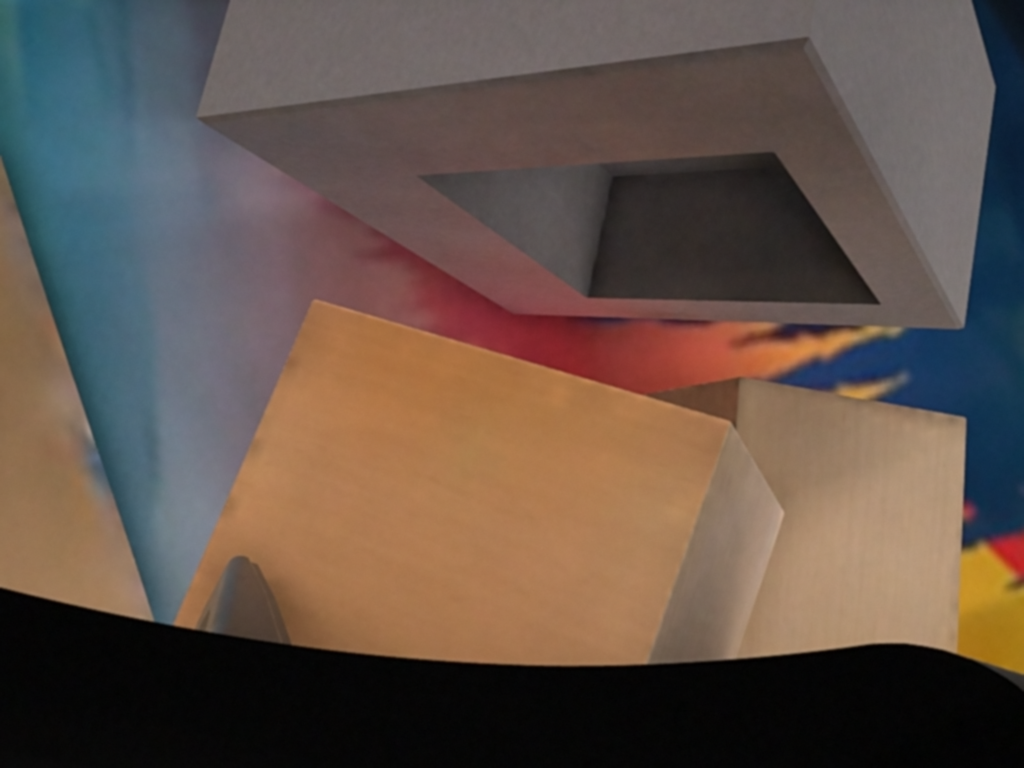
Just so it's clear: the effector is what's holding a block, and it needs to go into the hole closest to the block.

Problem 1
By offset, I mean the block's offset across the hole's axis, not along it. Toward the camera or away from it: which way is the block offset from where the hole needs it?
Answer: Toward
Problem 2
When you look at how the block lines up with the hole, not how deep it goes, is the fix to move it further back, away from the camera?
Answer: Yes
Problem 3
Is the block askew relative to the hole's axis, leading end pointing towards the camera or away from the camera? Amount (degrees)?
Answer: 1 deg towards
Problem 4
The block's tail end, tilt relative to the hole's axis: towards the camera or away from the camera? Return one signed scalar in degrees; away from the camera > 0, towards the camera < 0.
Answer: 1
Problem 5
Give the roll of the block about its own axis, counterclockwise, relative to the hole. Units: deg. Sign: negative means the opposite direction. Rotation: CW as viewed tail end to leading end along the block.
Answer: -12
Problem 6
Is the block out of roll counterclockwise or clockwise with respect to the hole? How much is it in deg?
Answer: 12 deg clockwise
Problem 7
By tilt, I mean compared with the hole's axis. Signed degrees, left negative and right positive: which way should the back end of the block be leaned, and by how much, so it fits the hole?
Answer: +9°
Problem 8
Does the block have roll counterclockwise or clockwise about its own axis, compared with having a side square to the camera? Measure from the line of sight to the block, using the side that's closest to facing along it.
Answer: counterclockwise
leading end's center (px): [570, 414]
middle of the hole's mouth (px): [657, 242]
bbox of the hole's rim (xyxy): [415, 151, 881, 304]
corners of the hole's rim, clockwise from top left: [415, 175], [774, 151], [881, 304], [586, 298]
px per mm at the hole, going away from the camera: 2.0
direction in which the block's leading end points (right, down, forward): [0.36, -0.92, 0.16]
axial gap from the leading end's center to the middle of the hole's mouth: 35 mm
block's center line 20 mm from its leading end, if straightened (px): [543, 546]
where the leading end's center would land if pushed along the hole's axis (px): [614, 197]
